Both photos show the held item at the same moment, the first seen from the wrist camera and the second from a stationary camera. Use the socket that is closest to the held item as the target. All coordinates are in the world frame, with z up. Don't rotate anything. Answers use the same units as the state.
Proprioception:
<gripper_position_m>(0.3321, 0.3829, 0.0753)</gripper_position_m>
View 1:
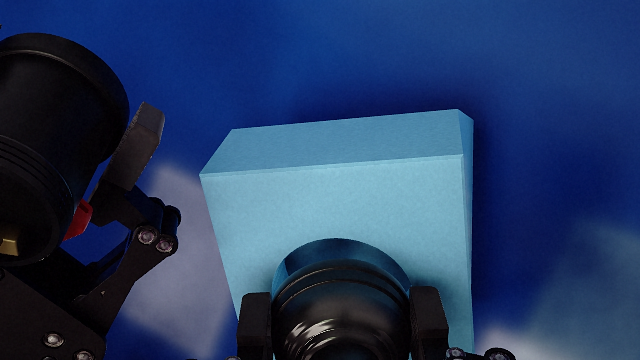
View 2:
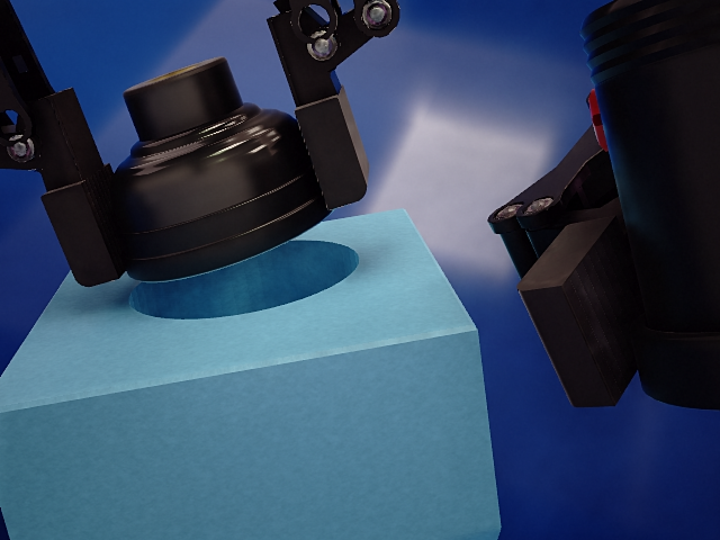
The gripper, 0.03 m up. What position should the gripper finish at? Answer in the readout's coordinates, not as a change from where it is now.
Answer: (0.3321, 0.3829, 0.1053)
